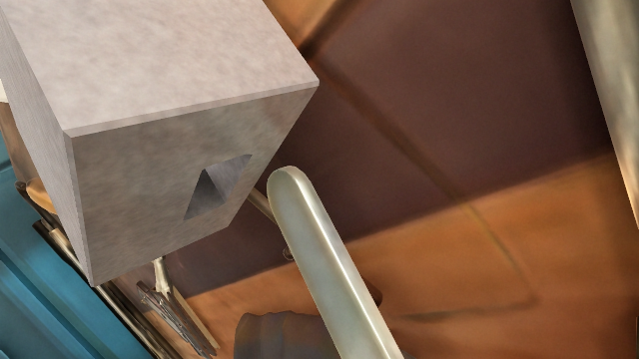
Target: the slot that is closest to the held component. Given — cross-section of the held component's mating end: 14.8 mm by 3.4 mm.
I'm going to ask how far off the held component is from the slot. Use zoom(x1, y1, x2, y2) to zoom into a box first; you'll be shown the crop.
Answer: zoom(130, 9, 480, 359)
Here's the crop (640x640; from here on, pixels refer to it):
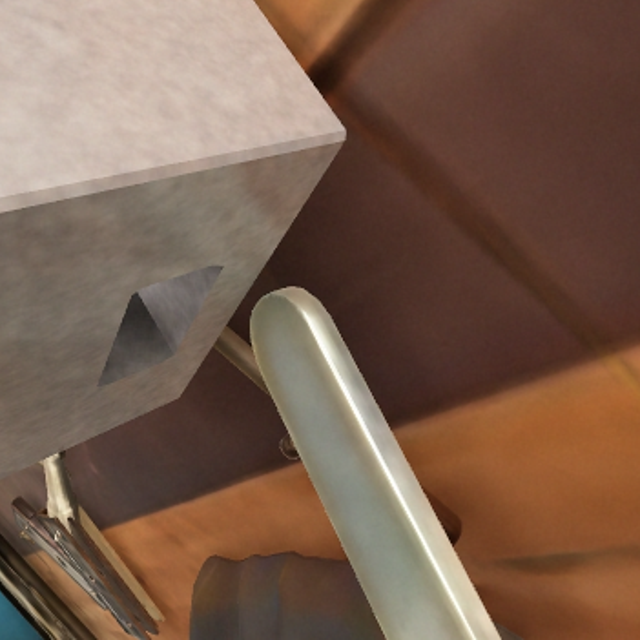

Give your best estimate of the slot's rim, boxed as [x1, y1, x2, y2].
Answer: [95, 260, 227, 389]

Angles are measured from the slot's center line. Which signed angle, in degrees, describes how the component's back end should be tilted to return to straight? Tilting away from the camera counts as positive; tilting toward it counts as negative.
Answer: -2.5°

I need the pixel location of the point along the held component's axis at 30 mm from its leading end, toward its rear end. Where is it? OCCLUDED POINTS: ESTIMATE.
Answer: (394, 546)

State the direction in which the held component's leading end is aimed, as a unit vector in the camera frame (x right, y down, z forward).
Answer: [-0.46, -0.87, 0.18]

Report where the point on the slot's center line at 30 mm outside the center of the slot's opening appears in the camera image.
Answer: (317, 607)

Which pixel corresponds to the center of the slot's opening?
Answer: (155, 330)

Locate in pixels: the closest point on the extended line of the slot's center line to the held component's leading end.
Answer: (159, 336)

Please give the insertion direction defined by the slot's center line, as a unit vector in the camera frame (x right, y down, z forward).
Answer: [-0.54, -0.82, 0.21]

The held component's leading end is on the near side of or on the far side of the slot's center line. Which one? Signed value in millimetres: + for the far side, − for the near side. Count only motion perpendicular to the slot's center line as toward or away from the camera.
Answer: 7.2

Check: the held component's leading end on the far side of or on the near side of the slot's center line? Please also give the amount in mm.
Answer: Far side, 7.2 mm

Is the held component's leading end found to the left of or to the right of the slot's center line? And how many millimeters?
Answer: Right, 11.8 mm

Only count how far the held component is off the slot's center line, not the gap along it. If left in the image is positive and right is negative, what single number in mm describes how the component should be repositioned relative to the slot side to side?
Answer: +11.8 mm

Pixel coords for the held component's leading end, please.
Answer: (268, 296)

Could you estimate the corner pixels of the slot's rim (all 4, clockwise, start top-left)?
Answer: (133, 290), (227, 260), (172, 358), (95, 389)

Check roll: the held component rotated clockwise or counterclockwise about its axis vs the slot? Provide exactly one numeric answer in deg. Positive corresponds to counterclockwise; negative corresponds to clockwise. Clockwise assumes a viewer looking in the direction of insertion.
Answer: 0.4

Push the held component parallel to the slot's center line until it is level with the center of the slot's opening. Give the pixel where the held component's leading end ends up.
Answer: (265, 291)

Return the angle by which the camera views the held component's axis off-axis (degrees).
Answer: 75.3°

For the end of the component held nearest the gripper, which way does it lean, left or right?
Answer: left

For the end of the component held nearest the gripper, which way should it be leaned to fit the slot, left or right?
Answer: right

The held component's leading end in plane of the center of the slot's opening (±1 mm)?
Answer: Yes
